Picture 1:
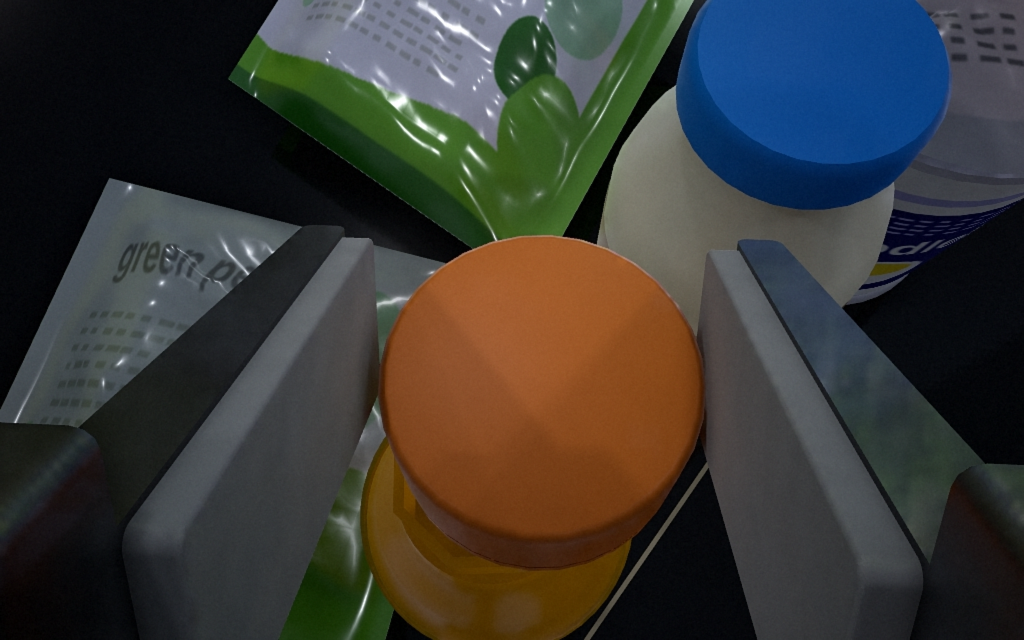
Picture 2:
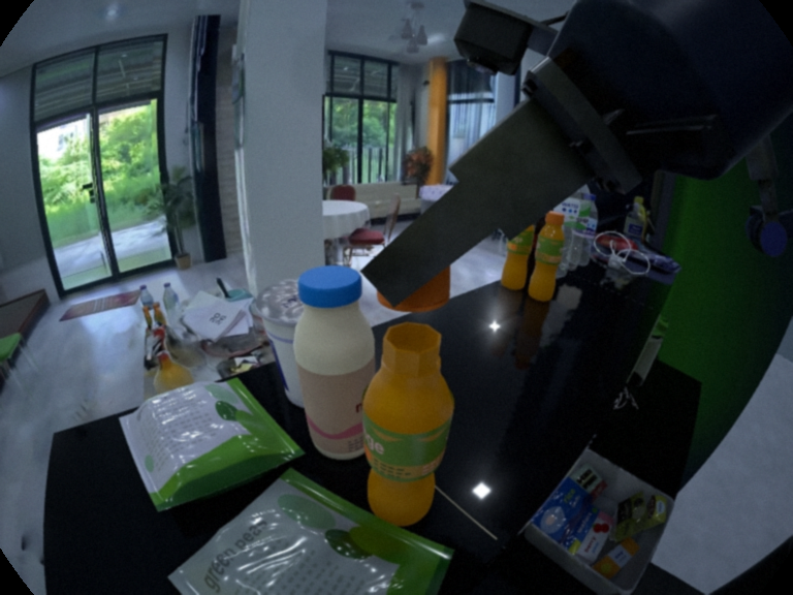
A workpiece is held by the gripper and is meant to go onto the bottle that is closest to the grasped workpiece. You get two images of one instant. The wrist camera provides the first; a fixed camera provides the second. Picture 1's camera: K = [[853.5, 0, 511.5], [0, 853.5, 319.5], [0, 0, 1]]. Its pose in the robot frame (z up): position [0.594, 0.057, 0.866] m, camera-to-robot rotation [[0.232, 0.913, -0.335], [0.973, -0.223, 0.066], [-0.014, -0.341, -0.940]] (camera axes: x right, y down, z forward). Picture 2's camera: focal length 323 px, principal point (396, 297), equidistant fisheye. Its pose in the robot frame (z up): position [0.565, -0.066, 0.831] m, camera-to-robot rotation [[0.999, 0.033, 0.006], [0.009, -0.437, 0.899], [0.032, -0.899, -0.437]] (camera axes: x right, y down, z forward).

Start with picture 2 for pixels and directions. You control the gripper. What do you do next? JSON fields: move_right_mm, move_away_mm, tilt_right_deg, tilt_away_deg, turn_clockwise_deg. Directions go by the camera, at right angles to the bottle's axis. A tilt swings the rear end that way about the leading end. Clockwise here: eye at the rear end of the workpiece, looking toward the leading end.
{"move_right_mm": 0.9, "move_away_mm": -6.9, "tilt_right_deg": 4, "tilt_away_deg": -1, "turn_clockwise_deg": 0}
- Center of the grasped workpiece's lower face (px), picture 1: (539, 426)
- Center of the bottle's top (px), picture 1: (487, 469)
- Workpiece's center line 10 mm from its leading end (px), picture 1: (540, 399)
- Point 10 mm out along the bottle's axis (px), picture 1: (484, 455)
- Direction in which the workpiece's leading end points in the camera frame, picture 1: [0.02, 0.40, 0.92]
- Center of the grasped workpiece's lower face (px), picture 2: (413, 296)
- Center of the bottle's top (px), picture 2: (412, 336)
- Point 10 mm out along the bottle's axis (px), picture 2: (414, 317)
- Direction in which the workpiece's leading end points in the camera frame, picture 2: [0.03, 0.90, 0.42]
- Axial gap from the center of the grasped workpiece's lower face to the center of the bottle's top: 17 mm
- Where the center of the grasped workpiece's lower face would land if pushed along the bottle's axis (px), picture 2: (411, 328)
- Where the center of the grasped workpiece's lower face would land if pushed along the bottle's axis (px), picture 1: (537, 454)
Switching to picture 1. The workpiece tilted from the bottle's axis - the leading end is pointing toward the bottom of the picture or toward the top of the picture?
Down
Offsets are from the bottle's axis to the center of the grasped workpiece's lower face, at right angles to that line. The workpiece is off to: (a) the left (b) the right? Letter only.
b
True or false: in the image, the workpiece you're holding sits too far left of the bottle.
False
